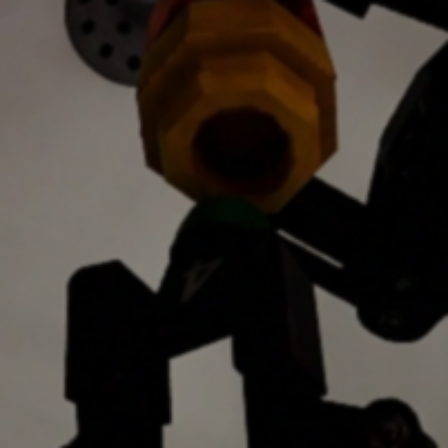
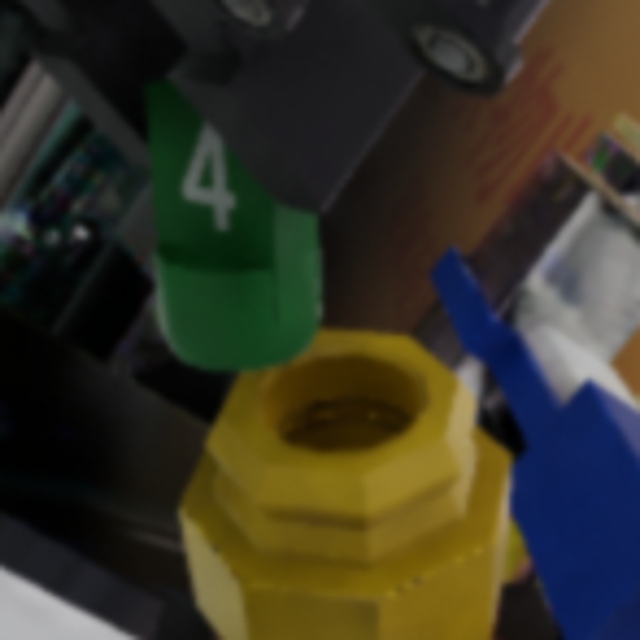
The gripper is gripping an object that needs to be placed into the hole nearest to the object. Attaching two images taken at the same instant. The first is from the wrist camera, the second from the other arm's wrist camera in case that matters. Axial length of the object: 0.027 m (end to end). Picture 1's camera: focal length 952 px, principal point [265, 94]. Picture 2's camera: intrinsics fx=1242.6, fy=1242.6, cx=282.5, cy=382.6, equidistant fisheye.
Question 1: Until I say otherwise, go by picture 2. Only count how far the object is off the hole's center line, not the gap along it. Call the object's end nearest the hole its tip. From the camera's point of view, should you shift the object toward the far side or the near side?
The far side

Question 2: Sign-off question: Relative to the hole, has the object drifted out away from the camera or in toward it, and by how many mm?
In toward the camera, 2 mm

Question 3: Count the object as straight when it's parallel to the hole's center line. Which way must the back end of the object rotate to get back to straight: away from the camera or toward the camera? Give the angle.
Toward the camera, 11°

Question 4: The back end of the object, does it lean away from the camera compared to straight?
Yes

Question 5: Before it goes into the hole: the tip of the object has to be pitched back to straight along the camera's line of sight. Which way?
Away from the lens

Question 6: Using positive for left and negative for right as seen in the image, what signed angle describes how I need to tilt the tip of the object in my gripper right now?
-3°

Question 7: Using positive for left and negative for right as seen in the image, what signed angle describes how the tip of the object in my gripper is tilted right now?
3°

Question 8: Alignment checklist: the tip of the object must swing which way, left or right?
right

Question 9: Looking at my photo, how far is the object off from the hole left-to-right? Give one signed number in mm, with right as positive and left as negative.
-10 mm
